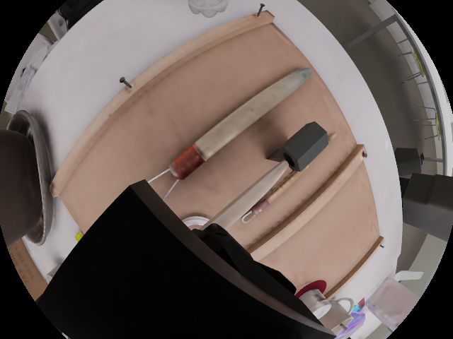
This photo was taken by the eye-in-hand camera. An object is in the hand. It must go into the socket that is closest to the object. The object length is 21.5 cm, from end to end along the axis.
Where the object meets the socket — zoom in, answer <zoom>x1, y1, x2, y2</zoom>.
<zoom>220, 140, 320, 240</zoom>
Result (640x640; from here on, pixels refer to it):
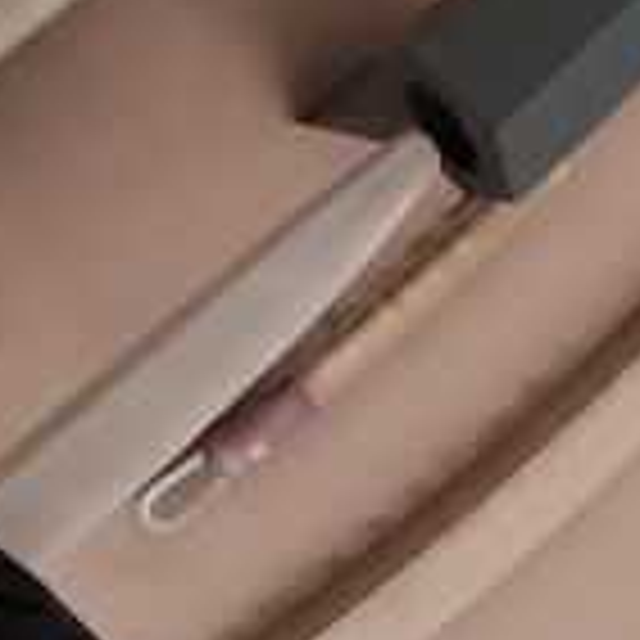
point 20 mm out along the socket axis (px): (334, 221)
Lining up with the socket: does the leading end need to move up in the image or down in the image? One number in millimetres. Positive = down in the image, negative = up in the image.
-0.4
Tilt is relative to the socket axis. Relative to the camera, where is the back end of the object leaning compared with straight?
Toward the camera
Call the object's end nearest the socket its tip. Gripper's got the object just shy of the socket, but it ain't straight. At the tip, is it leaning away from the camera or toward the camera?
Away
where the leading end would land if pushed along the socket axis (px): (442, 131)
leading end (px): (427, 145)
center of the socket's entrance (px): (441, 128)
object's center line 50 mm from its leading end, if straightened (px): (141, 384)
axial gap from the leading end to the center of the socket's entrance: 3.0 mm
